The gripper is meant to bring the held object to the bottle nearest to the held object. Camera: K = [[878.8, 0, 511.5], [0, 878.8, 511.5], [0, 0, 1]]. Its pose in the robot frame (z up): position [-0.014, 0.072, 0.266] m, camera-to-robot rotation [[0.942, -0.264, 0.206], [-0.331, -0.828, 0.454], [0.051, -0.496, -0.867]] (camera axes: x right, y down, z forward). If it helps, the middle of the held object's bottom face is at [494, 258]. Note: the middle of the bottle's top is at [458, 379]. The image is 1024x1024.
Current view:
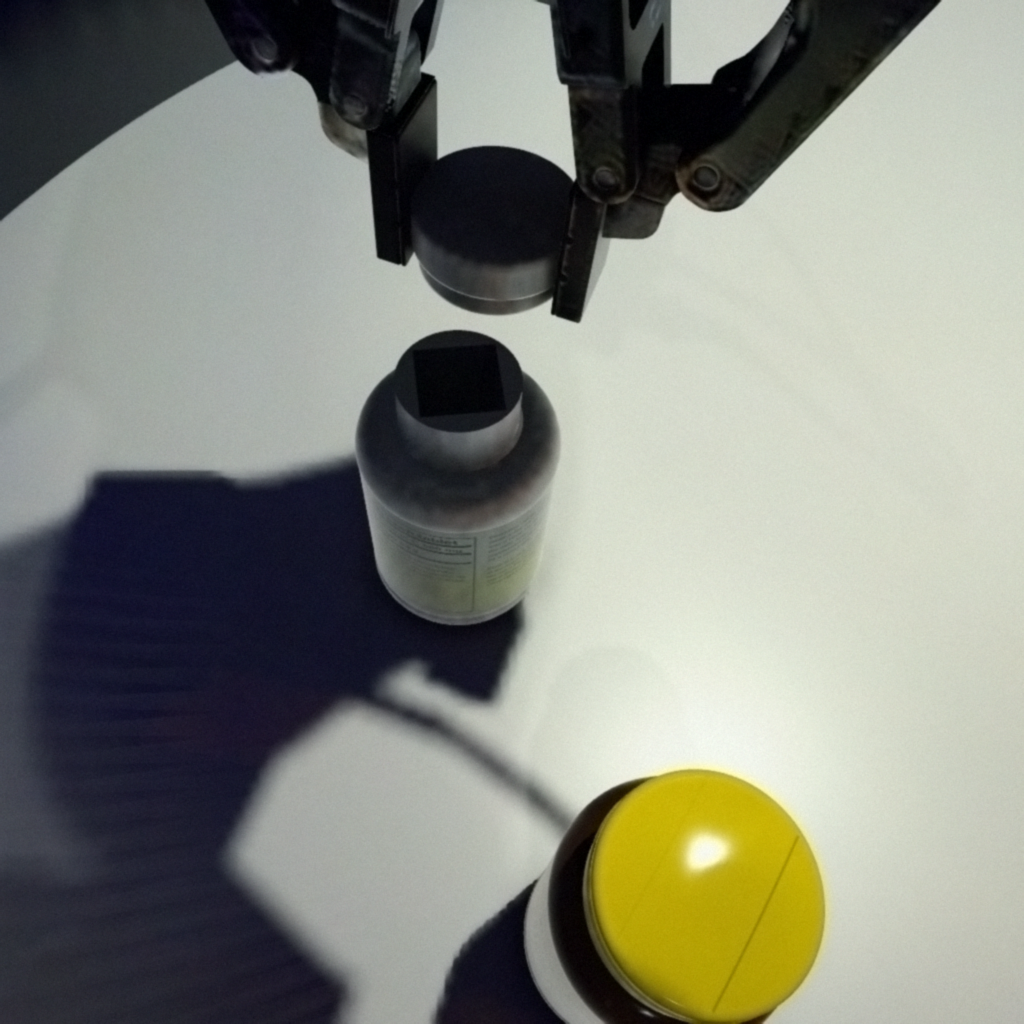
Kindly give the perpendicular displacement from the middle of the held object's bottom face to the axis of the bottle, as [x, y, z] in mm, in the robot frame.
[-14.7, -18.0, 0.0]
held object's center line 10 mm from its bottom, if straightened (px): [495, 226]
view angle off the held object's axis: 46°
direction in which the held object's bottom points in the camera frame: [-0.07, 0.50, 0.86]
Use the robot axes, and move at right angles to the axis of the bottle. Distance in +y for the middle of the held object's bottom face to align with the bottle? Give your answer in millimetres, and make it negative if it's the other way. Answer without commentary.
-18
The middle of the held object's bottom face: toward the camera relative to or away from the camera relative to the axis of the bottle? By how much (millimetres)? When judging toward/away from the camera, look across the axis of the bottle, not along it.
22 mm away
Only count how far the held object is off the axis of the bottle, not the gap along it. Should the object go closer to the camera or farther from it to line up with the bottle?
Closer
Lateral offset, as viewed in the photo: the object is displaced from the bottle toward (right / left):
Right
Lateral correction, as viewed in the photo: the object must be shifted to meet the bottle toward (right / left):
Left
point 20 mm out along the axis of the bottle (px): [458, 324]
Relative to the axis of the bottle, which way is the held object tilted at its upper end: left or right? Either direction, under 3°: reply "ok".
ok
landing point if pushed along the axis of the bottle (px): [491, 313]
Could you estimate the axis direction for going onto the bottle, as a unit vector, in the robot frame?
[0.00, 0.00, -1.00]
